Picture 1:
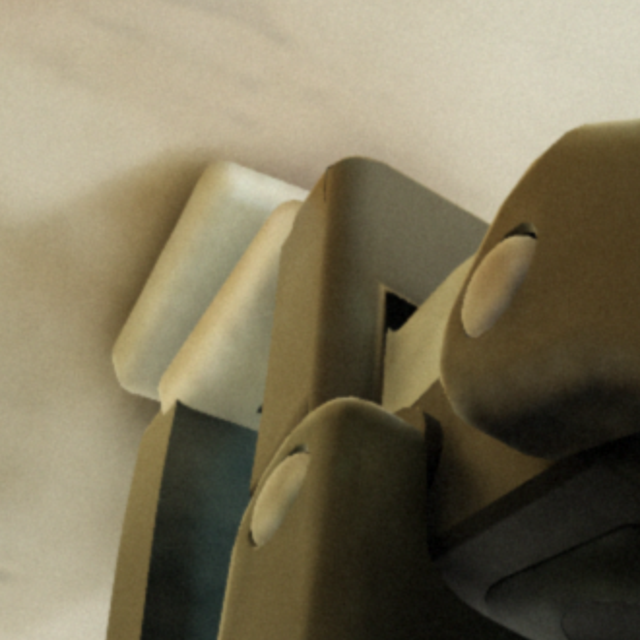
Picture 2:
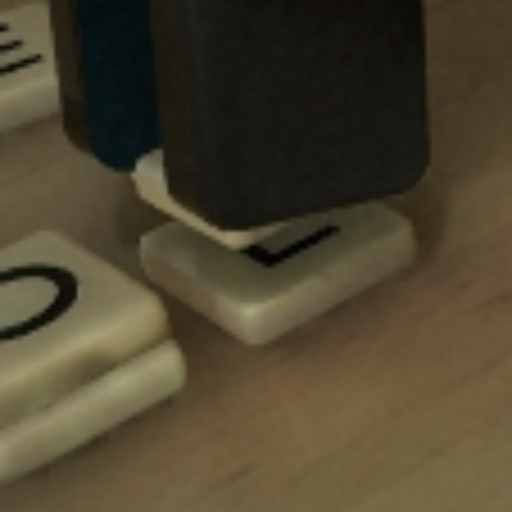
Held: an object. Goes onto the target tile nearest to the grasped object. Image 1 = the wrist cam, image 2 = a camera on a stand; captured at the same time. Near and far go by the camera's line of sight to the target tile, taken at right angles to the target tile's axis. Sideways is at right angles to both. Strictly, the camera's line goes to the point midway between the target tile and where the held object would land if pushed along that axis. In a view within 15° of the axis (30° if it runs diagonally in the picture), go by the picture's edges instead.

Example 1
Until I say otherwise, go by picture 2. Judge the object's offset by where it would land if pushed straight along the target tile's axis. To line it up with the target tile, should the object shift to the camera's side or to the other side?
the other side
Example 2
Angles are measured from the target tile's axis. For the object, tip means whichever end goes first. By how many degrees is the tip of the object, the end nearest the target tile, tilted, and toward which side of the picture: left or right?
5° to the right
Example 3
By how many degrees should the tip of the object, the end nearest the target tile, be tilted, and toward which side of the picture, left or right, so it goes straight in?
5° to the left
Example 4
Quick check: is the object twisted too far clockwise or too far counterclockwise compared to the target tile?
clockwise
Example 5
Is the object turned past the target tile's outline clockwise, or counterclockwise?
clockwise
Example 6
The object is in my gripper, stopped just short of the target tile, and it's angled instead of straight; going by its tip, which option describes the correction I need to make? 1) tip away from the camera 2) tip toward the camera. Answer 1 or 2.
1
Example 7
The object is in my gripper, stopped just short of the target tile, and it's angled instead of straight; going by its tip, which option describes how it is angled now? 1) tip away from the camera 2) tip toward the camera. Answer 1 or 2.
2
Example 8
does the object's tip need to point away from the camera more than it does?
yes
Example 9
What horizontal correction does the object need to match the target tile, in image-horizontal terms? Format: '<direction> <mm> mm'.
left 1.5 mm
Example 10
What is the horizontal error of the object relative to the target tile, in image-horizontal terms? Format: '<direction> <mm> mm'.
right 1.5 mm
